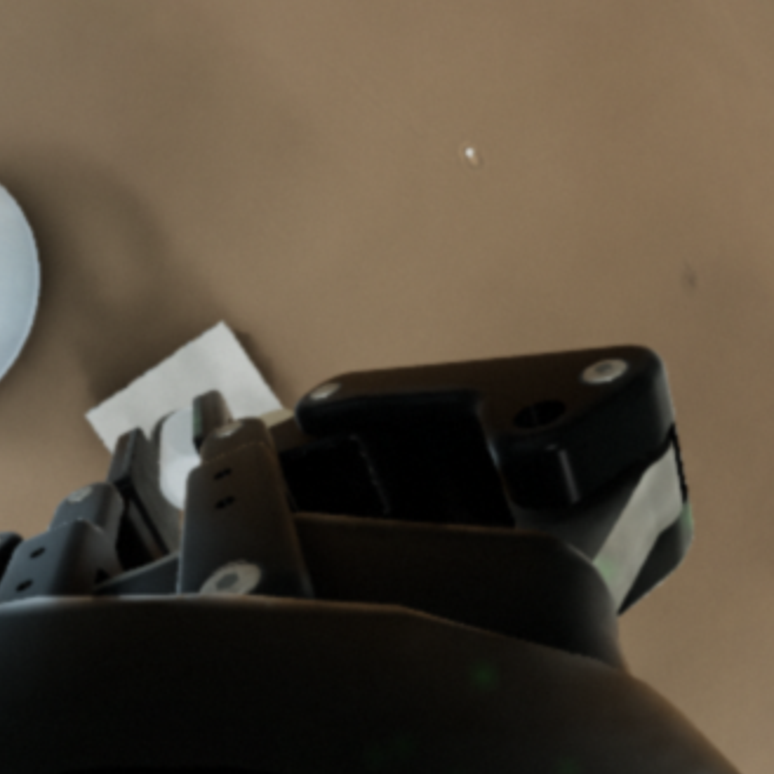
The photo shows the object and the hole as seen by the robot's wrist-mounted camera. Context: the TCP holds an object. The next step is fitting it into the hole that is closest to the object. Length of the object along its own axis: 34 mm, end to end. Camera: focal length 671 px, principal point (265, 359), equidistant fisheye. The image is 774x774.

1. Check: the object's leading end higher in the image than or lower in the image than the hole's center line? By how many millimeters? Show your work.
Leading end at (191, 434), hole at (182, 440)
Gap along the axis ≈ 2.9 mm
Pushed straight in, it lands at (191, 433)
Its miss has a component of 7.4 px up in the image
Scale that way ≈ 3.69 px/mm
Offset = 7.4 / 3.69 = 2.0 mm
Final answer: Higher, 2.0 mm

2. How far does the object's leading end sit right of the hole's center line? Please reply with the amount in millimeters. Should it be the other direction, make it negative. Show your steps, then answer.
Leading end at (191, 434), hole at (182, 440)
Gap along the axis ≈ 2.9 mm
Pushed straight in, it lands at (191, 433)
Its miss has a component of 9.8 px right
Scale that way ≈ 3.7 px/mm
Offset = 9.8 / 3.7 = 2.6 mm
Final answer: 2.6

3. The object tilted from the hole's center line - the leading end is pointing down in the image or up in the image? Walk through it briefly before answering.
Leading end at (191, 434)
20 mm back along its center line: (193, 460)
If it were straight, that would be at (191, 440)
The difference has a component of 20.8 px down in the image
At about 4.2 px/mm, that's 20.8 / 4.2 = 5.0 mm
Its tail end leans asin(5.0 / 20) = 14° that way, so its leading end points up in the image
Final answer: Up
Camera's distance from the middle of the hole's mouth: 18.2 cm
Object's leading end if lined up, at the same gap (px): (181, 441)
